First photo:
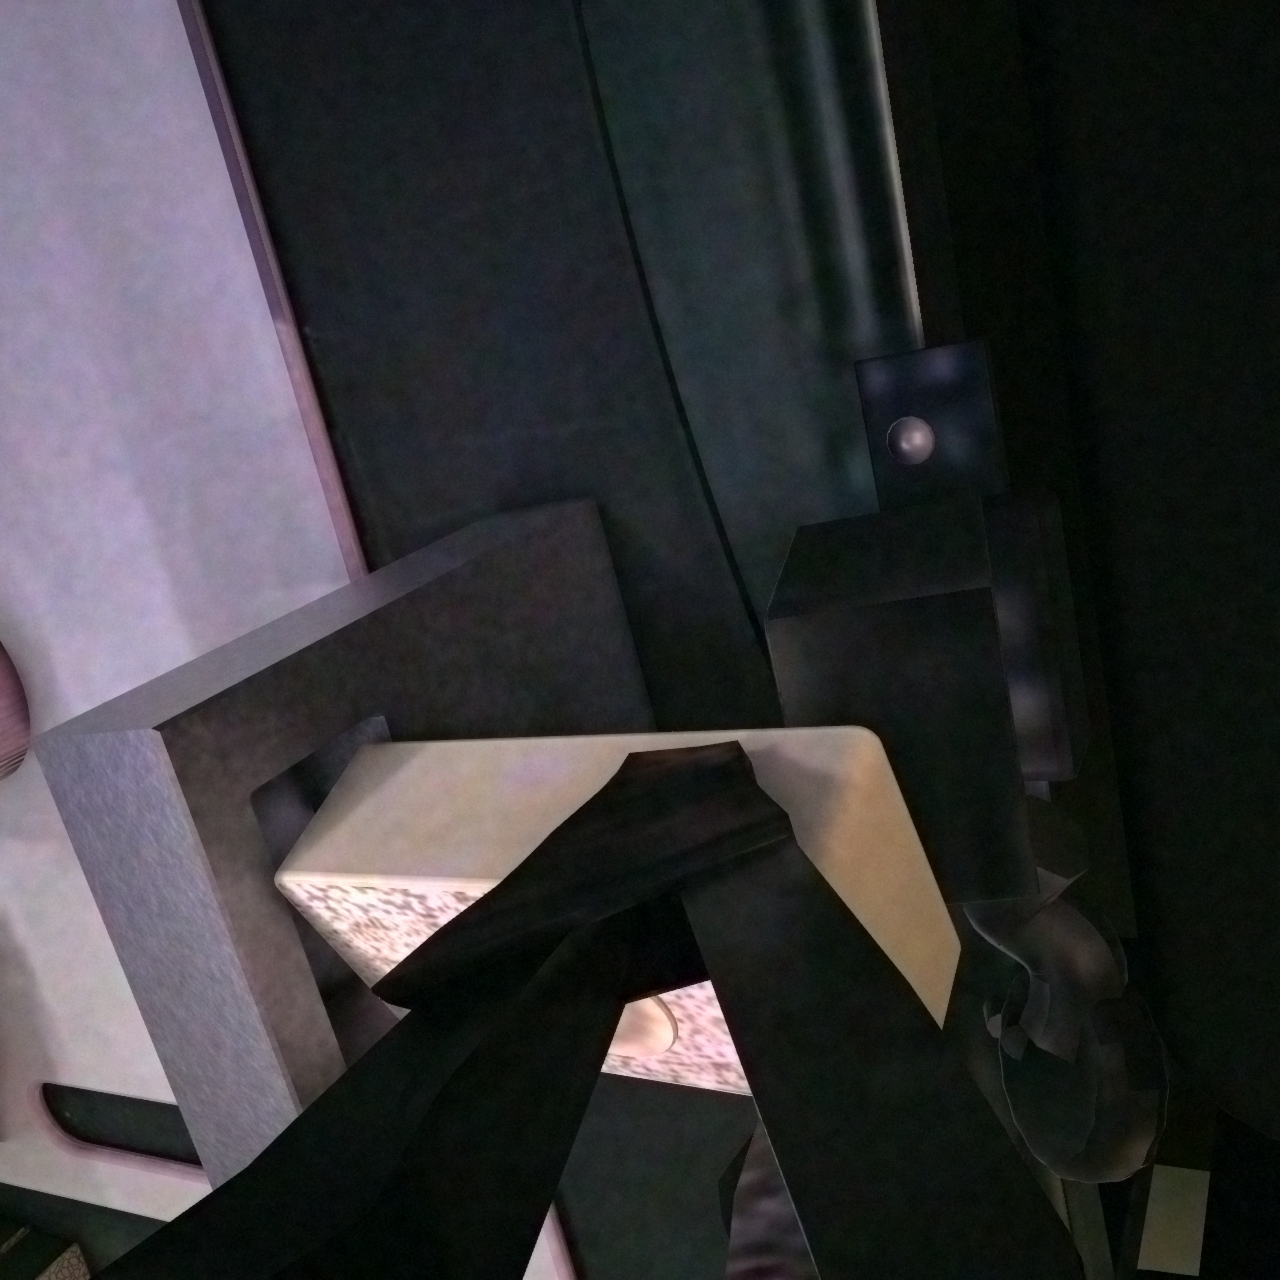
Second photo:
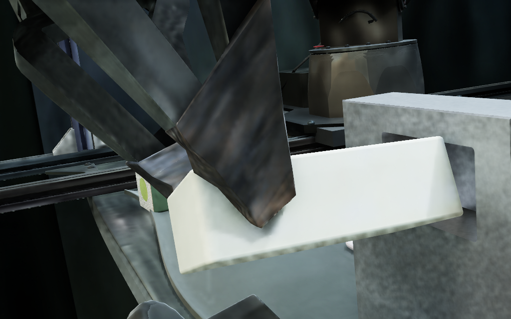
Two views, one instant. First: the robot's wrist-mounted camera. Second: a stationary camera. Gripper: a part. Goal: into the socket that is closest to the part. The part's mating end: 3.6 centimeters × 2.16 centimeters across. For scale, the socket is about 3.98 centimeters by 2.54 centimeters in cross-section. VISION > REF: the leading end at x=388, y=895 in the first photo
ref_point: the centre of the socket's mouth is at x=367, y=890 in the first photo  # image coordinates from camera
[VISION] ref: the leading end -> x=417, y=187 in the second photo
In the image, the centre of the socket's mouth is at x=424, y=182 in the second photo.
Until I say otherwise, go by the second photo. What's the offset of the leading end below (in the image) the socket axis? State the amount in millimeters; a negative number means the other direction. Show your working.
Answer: Leading end at x=417, y=187, socket at x=424, y=182
Gap along the axis ≈ 1.5 mm
Pushed straight in, it lands at x=421, y=186
Its miss has a component of 3.5 px down in the image
Scale that way ≈ 3.49 px/mm
Offset = 3.5 / 3.49 = 1.0 mm
So: 1.0

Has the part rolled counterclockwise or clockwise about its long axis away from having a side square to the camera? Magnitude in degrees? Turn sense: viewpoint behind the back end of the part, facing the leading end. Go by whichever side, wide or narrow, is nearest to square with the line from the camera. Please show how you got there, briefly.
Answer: Across its leading end, its midline runs from x=408, y=151 to x=427, y=224
Square to the camera, that would run from x=410, y=150 to x=424, y=224
So it's rolled about 6° counterclockwise
So: counterclockwise, 6°

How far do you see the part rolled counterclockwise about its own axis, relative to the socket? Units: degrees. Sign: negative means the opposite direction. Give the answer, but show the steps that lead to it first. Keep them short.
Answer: Across its leading end, its midline runs from x=408, y=151 to x=427, y=224
Matched to the socket, that would run from x=417, y=150 to x=417, y=223
So it's rolled about 23° counterclockwise
So: 23

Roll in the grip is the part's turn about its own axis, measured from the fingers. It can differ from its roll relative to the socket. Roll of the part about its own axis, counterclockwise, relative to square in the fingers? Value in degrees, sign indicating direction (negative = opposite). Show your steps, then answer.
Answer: Across its leading end, its midline runs from x=408, y=151 to x=427, y=224
Square in the fingers, that would run from x=411, y=150 to x=423, y=224
So it's rolled about 8° counterclockwise
So: 8

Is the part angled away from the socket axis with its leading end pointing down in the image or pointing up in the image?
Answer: down

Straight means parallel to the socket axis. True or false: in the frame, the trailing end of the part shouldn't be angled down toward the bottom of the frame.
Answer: False

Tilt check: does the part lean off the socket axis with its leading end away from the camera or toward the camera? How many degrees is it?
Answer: away, 1°

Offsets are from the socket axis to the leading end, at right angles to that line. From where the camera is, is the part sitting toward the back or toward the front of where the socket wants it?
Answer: back

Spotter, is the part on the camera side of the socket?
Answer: No
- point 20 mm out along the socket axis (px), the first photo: x=493, y=891
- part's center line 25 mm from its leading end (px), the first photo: x=542, y=902
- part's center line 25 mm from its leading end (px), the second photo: x=342, y=200
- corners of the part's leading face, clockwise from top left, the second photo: x=376, y=165, x=445, y=134, x=467, y=214, x=393, y=232
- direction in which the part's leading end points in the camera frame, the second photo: [0.92, -0.12, 0.37]
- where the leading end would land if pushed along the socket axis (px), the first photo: x=379, y=895
